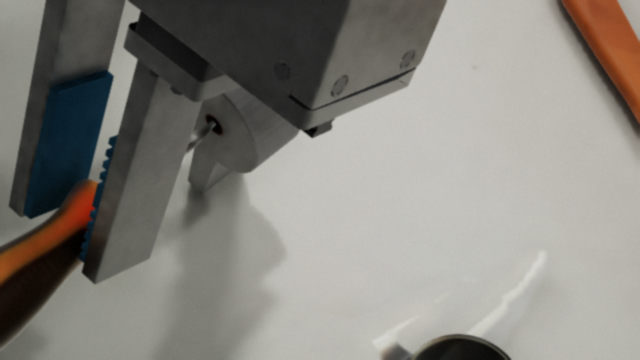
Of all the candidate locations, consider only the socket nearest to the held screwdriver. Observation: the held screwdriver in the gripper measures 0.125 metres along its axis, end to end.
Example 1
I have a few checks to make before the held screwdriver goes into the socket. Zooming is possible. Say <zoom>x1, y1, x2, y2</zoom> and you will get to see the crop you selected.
<zoom>160, 60, 260, 160</zoom>
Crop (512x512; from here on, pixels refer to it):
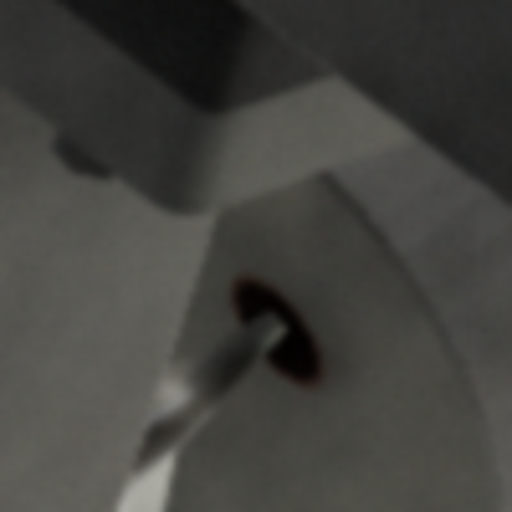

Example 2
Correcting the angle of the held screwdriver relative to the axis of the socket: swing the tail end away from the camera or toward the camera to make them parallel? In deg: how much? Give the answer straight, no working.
0 degrees

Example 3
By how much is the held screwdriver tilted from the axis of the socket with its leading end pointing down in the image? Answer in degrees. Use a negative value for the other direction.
-1

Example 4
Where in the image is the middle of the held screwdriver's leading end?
(275, 323)

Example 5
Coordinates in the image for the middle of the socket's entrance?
(277, 331)

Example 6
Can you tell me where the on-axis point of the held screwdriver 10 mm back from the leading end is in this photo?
(159, 415)

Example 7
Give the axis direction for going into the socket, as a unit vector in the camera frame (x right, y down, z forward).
[0.69, -0.57, 0.46]

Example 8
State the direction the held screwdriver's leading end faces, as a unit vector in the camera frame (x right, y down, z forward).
[0.67, -0.59, 0.45]

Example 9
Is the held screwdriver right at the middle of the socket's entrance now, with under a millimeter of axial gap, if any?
Yes

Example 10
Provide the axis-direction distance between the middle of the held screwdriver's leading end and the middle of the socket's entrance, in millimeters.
0.6 mm

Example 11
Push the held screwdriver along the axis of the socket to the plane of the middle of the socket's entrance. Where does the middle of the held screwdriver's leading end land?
(281, 318)

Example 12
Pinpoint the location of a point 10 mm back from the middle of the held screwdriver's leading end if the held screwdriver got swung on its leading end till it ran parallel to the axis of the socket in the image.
(157, 411)
